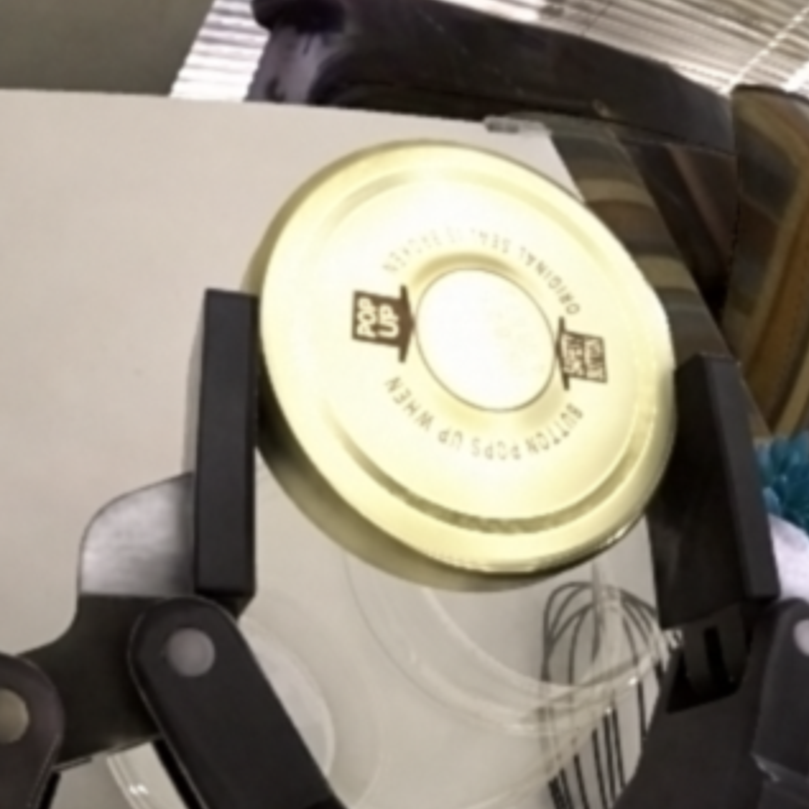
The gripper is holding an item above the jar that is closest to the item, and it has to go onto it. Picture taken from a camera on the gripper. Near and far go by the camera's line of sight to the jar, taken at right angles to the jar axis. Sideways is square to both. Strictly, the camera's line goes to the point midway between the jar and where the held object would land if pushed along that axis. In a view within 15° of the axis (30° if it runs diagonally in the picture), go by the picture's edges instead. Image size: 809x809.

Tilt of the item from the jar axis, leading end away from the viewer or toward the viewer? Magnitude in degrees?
12 degrees away

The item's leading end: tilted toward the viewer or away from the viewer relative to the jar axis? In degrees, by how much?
12 degrees away

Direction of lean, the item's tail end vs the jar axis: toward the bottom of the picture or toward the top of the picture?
down

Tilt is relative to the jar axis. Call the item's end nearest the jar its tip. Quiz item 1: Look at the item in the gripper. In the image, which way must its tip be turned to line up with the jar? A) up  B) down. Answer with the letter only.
B

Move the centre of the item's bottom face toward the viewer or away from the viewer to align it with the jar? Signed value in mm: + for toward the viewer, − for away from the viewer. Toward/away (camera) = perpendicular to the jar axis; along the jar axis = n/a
-7

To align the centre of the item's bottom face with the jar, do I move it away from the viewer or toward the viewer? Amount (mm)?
7 mm away

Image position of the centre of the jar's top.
x=550, y=526

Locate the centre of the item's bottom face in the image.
x=458, y=364

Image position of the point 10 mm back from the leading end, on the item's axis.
x=488, y=336

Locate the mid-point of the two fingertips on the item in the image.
x=467, y=320

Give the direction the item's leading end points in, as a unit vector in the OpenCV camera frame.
[-0.50, 0.39, 0.77]

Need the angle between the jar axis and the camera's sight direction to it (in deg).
44

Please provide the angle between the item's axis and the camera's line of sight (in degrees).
34

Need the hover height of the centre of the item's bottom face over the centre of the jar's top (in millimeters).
13

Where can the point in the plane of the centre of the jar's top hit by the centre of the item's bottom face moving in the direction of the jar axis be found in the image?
x=414, y=408

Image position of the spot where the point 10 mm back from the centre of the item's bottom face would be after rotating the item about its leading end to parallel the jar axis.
x=495, y=327
